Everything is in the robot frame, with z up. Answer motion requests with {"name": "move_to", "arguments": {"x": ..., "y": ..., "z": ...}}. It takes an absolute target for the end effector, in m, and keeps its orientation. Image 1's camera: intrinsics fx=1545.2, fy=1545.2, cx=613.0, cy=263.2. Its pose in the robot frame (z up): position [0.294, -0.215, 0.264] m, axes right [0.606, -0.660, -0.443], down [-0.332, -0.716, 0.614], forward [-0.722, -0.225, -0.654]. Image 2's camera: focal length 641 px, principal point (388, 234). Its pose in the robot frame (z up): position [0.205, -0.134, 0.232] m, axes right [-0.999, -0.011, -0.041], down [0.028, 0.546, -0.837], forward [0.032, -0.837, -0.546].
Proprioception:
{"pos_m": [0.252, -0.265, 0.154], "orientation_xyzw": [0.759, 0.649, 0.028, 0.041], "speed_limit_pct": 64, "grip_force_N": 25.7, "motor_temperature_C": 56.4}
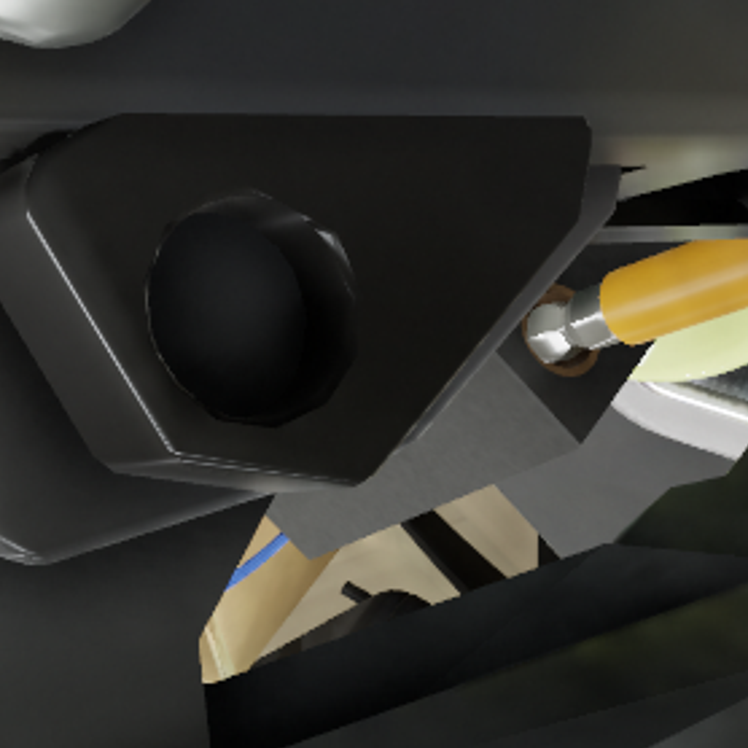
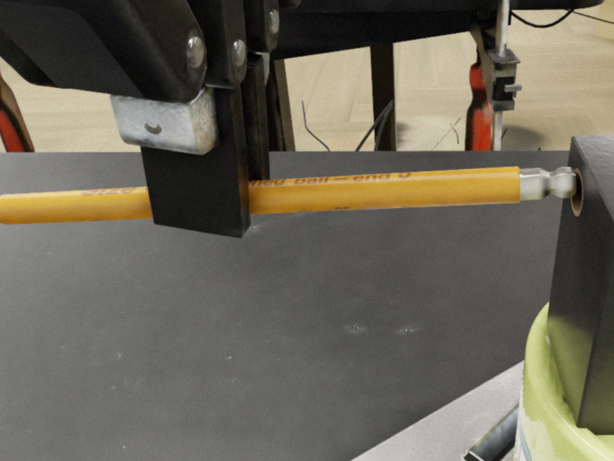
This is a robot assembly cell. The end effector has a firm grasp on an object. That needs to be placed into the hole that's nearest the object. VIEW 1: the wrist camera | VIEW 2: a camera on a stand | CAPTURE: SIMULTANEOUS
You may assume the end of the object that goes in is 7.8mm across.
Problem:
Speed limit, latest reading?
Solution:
64%
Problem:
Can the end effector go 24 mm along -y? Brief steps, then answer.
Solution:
Now at [0.252, -0.265, 0.154]
Move by [0.000, -0.024, 0.000]
x: 0.252 + 0.000 = 0.252
y: -0.265 - 0.024 = -0.289
z: 0.154 + 0.000 = 0.154
=> {"name": "move_to", "arguments": {"x": 0.252, "y": -0.289, "z": 0.154}}
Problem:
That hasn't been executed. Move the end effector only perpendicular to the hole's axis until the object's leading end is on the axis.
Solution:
{"name": "move_to", "arguments": {"x": 0.252, "y": -0.267, "z": 0.151}}
